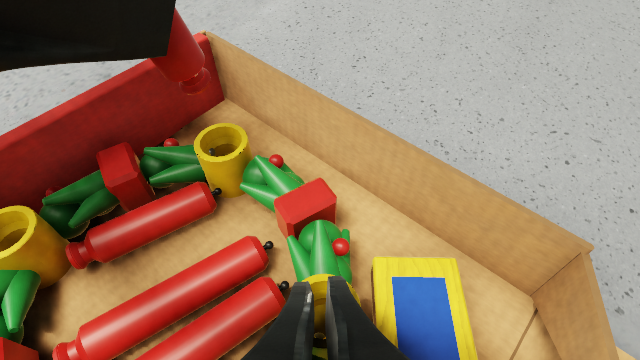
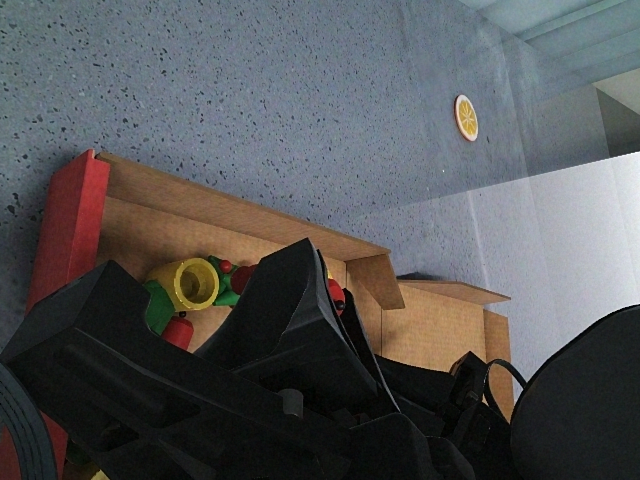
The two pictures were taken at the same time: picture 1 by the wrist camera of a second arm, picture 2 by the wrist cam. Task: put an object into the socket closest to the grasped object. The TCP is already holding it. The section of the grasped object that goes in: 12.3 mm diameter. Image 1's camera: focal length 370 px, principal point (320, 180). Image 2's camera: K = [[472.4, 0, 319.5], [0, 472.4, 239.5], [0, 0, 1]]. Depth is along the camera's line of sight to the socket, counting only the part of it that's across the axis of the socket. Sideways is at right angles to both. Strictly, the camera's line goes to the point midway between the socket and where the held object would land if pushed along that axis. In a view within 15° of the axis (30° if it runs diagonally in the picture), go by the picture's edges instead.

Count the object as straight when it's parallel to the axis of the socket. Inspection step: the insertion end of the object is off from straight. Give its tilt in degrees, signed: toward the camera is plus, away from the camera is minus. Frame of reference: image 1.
-6°
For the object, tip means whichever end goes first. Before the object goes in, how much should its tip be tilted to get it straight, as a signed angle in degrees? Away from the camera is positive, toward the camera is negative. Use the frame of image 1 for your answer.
-6°
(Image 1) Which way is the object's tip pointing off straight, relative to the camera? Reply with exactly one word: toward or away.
away
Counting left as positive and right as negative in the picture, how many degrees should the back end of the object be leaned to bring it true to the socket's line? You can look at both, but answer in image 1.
-13°
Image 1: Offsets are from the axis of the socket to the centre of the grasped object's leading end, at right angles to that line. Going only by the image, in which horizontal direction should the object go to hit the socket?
Rightward
